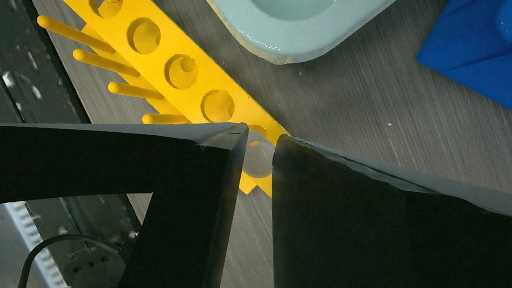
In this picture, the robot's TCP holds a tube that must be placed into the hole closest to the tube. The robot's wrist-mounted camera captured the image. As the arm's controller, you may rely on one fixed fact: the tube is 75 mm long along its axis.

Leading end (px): (252, 139)
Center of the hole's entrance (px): (253, 141)
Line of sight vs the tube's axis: 5 deg
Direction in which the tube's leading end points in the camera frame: [-0.04, -0.10, 0.99]
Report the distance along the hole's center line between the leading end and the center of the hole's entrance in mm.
Unclear from nearly end-on: about 0 to 9 mm. A look from the side would settle it.
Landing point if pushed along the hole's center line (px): (253, 138)
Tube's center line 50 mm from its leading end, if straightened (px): (244, 151)
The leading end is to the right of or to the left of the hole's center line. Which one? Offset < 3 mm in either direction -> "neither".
neither
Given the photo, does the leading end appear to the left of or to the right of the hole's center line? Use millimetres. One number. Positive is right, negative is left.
0
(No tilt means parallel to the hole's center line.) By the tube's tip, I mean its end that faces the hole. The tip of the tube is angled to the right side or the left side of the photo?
It is angled to the left side.
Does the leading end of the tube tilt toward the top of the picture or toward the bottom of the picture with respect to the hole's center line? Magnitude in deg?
Down, 1 deg
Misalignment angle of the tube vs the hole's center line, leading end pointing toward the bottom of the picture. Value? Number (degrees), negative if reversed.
1
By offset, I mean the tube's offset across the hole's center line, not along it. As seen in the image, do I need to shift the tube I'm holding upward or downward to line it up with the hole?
downward
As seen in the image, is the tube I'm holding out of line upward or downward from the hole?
upward
